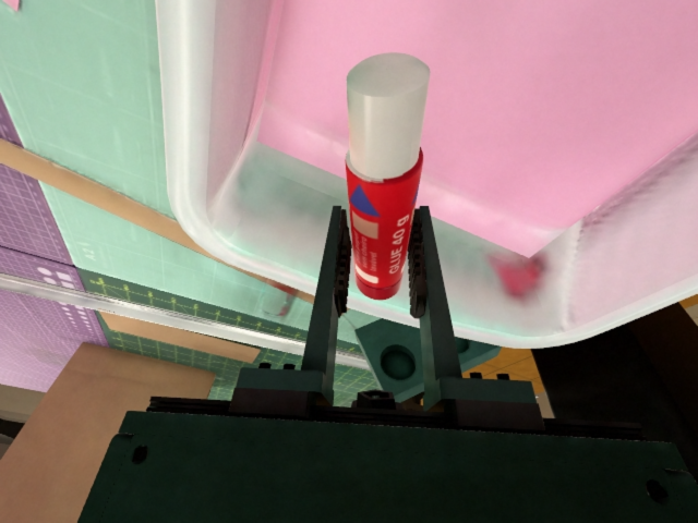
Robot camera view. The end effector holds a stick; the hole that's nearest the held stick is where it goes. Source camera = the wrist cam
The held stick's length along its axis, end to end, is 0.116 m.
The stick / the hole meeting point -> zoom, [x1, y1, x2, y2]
[160, 70, 570, 480]
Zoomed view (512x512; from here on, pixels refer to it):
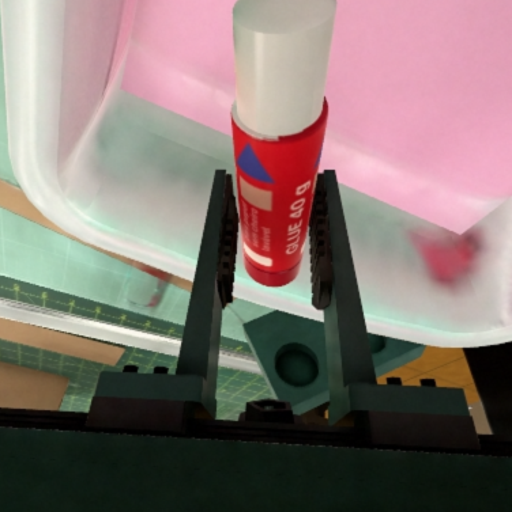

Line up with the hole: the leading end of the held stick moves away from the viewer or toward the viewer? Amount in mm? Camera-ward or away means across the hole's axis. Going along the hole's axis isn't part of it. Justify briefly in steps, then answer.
Leading end at (271, 261), hole at (296, 363)
Gap along the axis ≈ 103.4 mm
Pushed straight in, it lands at (280, 356)
Its miss has a component of 7.2 px away from the viewer
Scale that way ≈ 1.41 px/mm
Offset = 7.2 / 1.41 = 5.1 mm
So: toward, 5.1 mm

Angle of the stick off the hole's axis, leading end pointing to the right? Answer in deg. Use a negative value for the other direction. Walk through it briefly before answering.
Leading end at (271, 261)
50 mm back along its center line: (268, 194)
If it were straight, that would be at (264, 179)
The difference has a component of 3.5 px to the right
At about 2.66 px/mm, that's 3.5 / 2.66 = 1.3 mm
Its tail end leans asin(1.3 / 50) = 1° that way, so its leading end points to the left
So: -1

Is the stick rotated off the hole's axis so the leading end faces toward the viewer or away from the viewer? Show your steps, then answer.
If it were straight, the stick would be seen about 39° from end-on
It's seen about 30° from end-on
Its tail end leans 39 - 30 = 9° toward the viewer, so its leading end points away from the viewer
So: away
